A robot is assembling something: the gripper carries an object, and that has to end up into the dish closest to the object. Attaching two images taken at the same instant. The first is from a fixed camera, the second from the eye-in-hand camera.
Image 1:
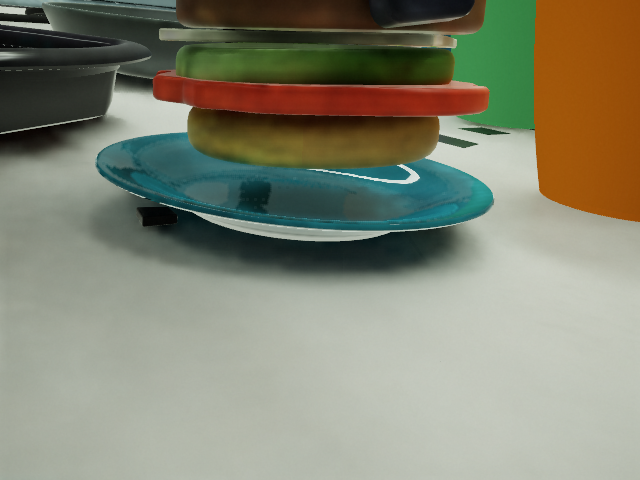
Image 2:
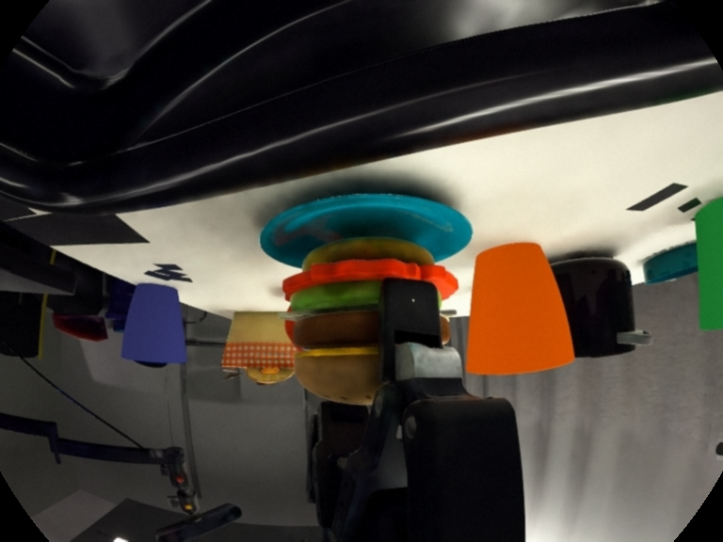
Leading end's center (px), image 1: [313, 152]
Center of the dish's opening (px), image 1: [297, 167]
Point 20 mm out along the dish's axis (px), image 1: [304, 88]
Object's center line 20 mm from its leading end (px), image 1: [315, 70]
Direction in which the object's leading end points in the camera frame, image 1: [-0.03, 0.96, 0.27]
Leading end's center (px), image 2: [368, 261]
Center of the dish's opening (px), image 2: [367, 248]
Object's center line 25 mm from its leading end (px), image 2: [370, 312]
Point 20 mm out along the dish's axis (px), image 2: [368, 290]
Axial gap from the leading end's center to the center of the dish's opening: 4.8 mm
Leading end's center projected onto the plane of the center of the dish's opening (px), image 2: [368, 251]
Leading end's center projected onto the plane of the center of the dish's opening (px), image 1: [311, 170]
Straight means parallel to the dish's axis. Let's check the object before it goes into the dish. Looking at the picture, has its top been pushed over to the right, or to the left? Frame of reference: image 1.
Left
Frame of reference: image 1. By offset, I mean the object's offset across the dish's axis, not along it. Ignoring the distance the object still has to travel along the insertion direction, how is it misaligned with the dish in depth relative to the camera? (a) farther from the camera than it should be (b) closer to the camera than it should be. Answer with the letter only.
b
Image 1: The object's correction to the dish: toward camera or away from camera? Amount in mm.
Away from camera, 2.2 mm.
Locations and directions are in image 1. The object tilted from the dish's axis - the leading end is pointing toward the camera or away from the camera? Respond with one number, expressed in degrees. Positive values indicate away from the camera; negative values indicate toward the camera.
-2
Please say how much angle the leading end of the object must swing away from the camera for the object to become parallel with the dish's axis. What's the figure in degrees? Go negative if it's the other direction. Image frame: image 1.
2
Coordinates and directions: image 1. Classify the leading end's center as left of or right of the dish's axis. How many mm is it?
Right, 3.7 mm
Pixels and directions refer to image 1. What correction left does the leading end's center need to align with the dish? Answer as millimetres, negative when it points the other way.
3.7
